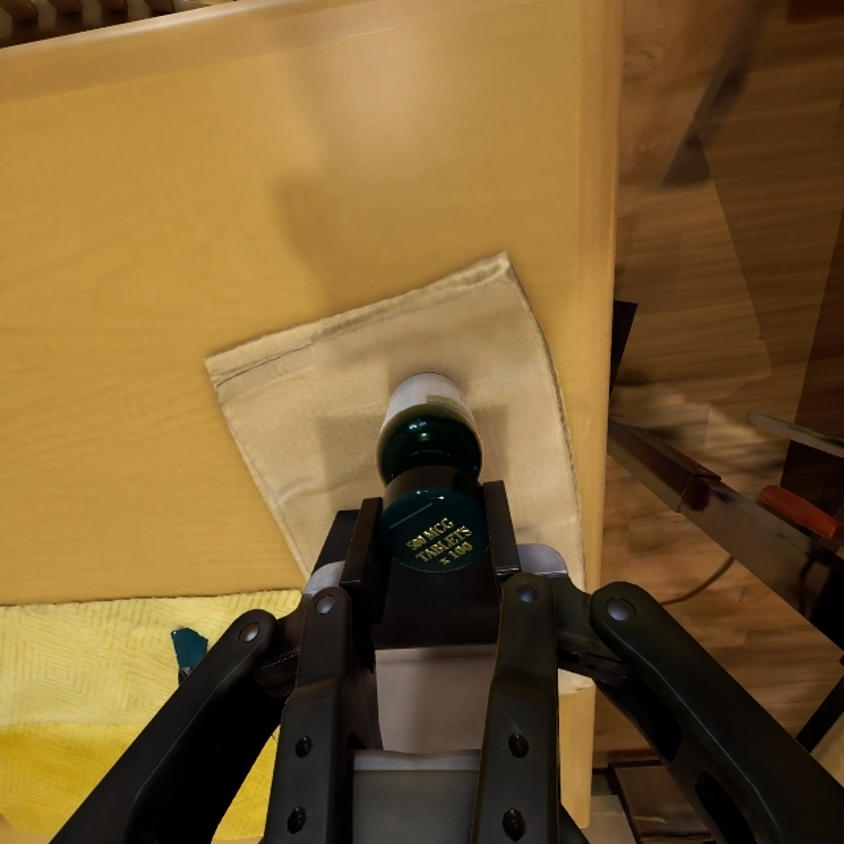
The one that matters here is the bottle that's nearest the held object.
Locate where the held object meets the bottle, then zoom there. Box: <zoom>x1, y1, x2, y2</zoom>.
<zoom>350, 420, 530, 600</zoom>
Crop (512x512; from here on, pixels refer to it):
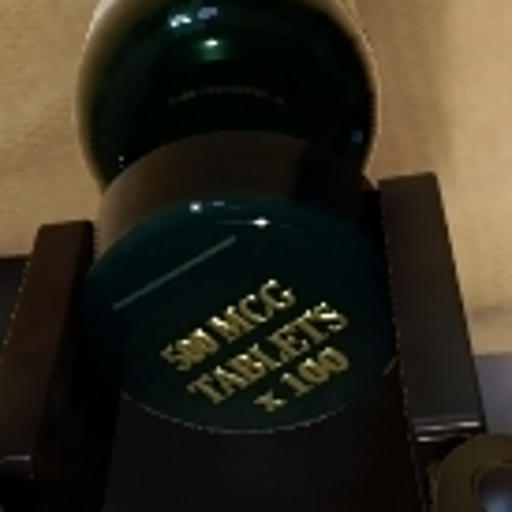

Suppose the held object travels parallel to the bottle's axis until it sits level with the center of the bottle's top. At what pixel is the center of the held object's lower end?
(240,215)

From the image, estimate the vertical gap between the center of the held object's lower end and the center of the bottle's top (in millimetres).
8.0

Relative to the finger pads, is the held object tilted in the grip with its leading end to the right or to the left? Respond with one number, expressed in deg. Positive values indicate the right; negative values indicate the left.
-2

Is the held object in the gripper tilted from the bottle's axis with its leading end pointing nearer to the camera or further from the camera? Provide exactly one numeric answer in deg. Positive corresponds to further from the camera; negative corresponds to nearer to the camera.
-11

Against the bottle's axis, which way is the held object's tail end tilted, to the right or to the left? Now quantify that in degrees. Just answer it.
1° left

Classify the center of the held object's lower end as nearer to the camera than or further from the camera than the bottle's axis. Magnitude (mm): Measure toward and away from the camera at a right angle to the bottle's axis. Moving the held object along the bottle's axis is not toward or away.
3.6 mm further

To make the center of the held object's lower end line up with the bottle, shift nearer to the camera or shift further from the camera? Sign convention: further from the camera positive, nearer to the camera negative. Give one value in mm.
-3.6

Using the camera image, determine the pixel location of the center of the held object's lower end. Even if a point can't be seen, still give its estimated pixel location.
(241,247)

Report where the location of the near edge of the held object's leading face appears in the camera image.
(239,126)

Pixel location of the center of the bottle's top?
(227,193)
